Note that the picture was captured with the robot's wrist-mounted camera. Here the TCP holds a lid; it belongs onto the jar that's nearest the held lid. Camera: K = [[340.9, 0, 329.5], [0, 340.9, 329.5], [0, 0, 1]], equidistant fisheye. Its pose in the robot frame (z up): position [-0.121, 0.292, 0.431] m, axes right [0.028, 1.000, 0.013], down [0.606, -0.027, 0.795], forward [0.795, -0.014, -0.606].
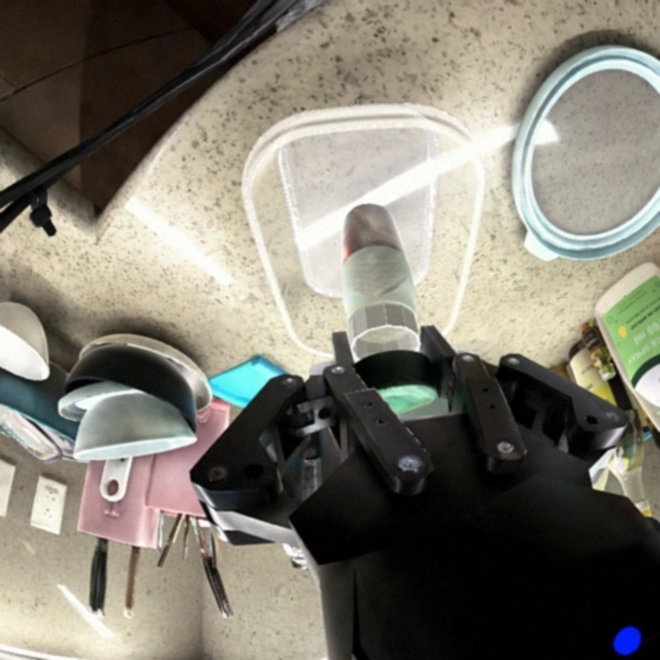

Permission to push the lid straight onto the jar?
No. Tilt the lid's tail end 2 deg left and 5 deg to the near side, pivoting on its leading end. Then push it straight on.

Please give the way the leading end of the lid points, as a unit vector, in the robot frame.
[-0.08, -0.06, -1.00]

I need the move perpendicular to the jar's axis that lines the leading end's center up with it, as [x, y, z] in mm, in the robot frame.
[-0.3, -0.3, 0.0]

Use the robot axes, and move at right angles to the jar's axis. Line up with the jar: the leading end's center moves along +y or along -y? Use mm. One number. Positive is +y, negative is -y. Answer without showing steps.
-0.3

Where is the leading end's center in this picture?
(389, 370)

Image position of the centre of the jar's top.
(385, 347)

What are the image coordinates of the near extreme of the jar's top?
(382, 325)

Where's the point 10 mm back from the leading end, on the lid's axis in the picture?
(392, 389)

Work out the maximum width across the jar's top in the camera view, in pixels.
70

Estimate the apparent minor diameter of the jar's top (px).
39

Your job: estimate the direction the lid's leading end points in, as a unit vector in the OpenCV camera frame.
[-0.07, -0.84, 0.54]

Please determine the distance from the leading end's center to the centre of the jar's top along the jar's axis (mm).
13.5

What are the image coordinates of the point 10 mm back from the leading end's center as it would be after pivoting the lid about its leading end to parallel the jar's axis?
(391, 388)

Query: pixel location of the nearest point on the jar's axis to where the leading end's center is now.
(388, 369)

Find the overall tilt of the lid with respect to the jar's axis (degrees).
6
